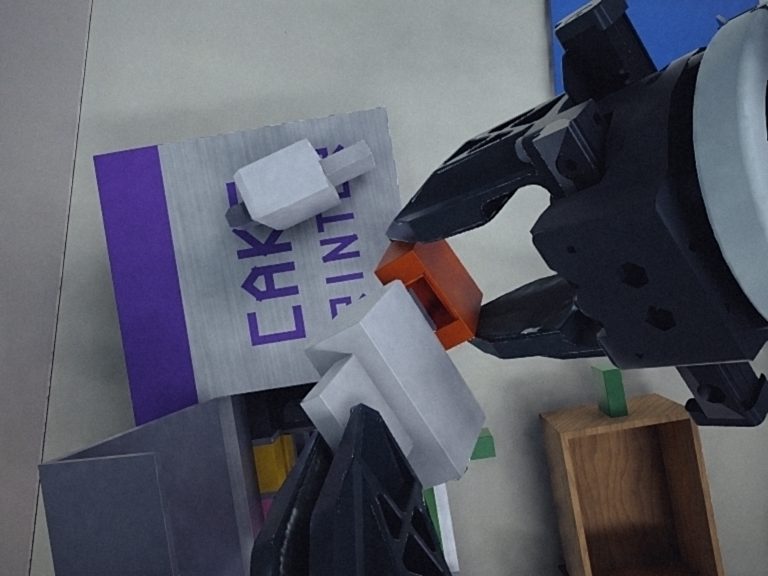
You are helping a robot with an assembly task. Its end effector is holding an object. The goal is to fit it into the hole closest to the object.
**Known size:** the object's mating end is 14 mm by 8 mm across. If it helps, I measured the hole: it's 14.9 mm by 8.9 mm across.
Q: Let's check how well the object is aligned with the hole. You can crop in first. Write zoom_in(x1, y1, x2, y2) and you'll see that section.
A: zoom_in(310, 220, 550, 460)
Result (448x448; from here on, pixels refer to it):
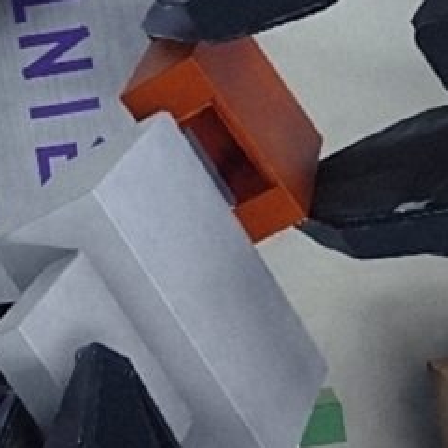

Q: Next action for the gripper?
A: Tilt the object's rear end 8° right, pivoting on its leading end. Move the object 1.8 mm right. Then slide it straight in.

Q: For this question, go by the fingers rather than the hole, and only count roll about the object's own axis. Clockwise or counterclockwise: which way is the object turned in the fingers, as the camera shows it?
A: clockwise

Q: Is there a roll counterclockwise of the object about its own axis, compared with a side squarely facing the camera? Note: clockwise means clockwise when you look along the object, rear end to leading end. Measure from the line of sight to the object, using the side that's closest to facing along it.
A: no
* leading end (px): [197, 166]
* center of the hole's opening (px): [213, 157]
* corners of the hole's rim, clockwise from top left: [157, 132], [210, 101], [270, 183], [216, 211]
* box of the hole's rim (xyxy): [157, 101, 270, 211]
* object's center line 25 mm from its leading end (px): [140, 243]
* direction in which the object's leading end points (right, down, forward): [0.35, -0.38, 0.85]
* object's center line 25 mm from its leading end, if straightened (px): [162, 256]
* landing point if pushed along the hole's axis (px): [202, 154]
